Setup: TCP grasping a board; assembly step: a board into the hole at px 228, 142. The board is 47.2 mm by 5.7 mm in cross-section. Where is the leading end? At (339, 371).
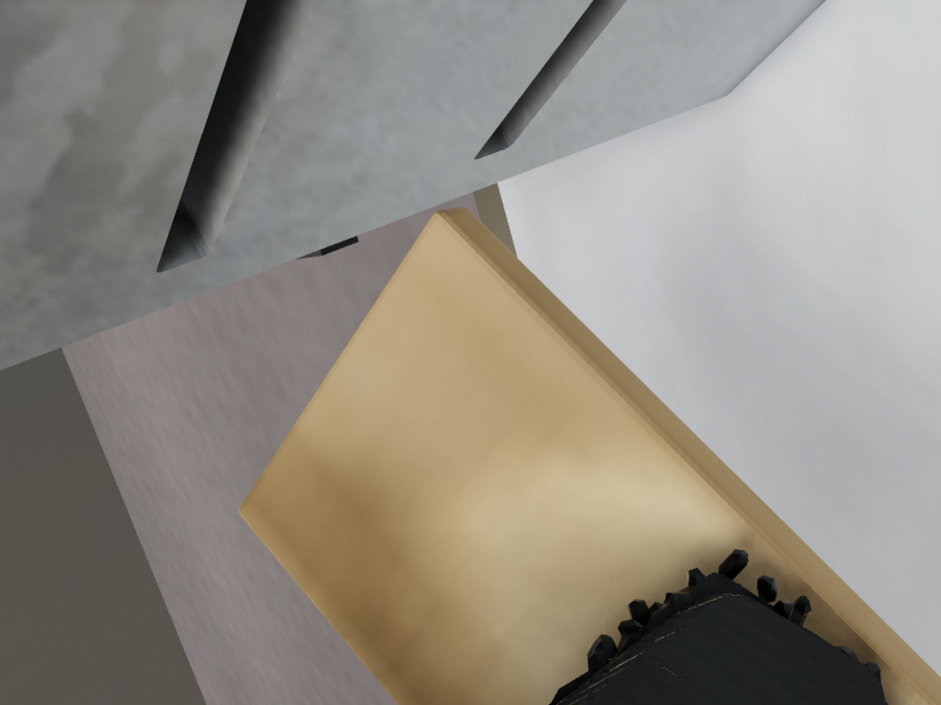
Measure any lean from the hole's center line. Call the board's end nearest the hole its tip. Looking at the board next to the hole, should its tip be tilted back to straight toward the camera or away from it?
Its tip should be tilted back toward the camera.
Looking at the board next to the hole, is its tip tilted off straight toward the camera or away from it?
Its tip is tilted off away from the camera.
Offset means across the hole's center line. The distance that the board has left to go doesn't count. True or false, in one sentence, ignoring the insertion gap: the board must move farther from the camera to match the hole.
False, it must not move farther from the camera.
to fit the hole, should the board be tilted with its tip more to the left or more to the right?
right
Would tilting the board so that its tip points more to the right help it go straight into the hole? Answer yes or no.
yes
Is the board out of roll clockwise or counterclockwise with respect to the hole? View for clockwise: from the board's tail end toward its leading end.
Clockwise
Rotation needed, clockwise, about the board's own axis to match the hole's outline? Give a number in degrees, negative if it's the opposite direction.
-23
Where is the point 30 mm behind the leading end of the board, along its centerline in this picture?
(527, 578)
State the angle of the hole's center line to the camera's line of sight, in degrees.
66°
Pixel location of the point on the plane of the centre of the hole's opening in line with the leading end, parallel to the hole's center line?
(260, 233)
